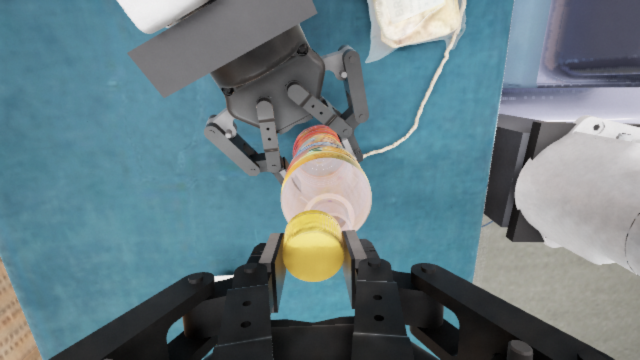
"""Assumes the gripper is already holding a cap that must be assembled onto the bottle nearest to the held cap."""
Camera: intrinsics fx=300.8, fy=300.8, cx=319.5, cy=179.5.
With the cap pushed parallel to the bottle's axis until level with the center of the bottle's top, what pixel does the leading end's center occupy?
(313, 229)
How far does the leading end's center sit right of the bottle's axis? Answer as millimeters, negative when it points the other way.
-9.6
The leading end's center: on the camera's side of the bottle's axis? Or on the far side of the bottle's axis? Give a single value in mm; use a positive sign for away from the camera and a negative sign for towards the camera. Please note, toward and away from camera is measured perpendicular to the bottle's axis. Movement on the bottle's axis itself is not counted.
-2.8
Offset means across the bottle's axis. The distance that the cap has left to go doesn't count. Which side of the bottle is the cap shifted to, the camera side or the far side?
The camera side, 2.8 mm.
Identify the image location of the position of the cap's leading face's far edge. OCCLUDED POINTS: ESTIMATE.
(314, 260)
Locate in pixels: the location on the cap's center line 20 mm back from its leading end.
(313, 257)
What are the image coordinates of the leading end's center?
(313, 235)
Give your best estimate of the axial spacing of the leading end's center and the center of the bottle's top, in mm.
7.3 mm
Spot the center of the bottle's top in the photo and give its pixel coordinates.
(330, 233)
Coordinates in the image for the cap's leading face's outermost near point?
(311, 209)
